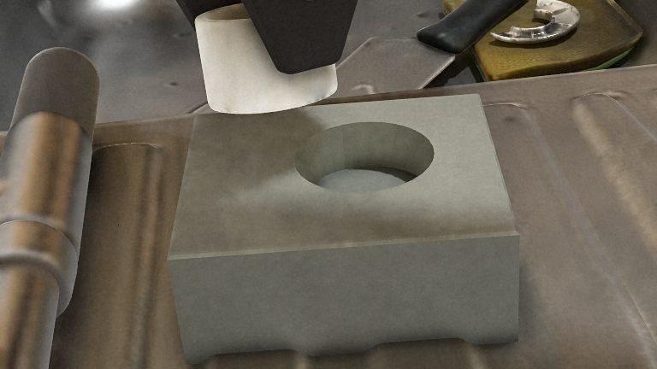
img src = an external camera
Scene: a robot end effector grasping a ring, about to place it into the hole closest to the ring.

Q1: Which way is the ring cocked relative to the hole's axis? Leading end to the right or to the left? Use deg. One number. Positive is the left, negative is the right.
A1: -2
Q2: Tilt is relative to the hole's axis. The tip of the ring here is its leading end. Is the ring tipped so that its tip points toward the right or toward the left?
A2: Its tip points toward the right.
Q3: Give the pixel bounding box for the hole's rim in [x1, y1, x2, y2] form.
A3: [293, 121, 433, 192]
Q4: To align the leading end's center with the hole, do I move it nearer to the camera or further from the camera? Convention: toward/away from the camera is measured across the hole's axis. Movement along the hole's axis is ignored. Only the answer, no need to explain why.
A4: Nearer
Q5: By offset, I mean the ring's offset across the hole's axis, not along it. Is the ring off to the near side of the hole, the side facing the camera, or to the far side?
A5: far
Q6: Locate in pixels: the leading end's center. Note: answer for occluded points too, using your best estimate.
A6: (273, 97)
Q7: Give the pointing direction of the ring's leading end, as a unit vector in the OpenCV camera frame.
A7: [0.13, 0.95, 0.30]
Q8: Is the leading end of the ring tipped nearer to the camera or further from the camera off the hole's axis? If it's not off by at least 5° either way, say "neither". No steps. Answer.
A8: Nearer
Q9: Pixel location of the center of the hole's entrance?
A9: (363, 155)
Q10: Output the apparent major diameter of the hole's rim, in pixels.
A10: 140 px
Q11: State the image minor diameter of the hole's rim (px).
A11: 69 px
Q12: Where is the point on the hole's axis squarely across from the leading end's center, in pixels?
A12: (360, 109)
